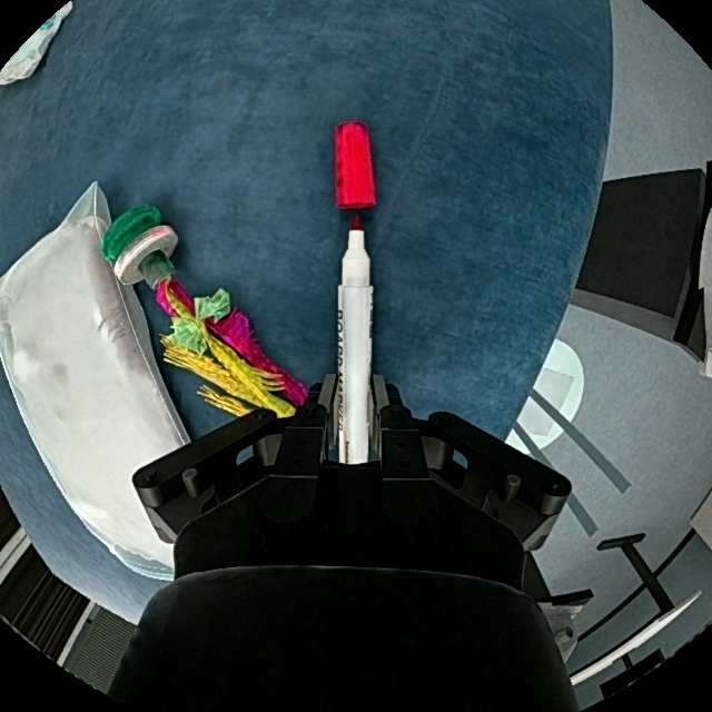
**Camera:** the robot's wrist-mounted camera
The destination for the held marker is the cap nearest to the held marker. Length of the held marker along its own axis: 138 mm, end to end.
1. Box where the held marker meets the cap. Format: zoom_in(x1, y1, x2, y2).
zoom_in(290, 170, 410, 290)
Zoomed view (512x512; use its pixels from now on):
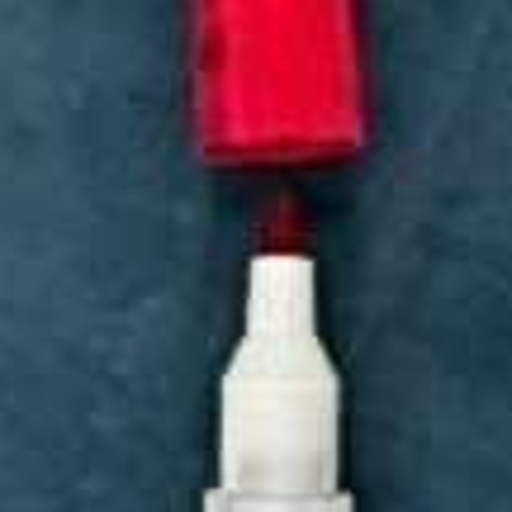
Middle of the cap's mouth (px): [281, 150]
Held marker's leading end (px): [282, 195]
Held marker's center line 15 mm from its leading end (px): [280, 334]
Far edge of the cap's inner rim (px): [282, 158]
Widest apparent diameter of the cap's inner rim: 122 px
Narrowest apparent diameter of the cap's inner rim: 17 px
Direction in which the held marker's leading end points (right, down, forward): [0.01, -0.95, -0.30]
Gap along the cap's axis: 5.0 mm
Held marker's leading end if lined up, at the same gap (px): [284, 195]
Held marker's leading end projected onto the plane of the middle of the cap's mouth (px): [280, 150]
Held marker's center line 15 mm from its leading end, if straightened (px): [291, 334]
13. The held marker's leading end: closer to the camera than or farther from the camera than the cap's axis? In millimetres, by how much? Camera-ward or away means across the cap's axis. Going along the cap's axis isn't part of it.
Unclear from this view: probably between 10.0 mm closer and 5.0 mm farther. I'd look again from closer, or from another side.
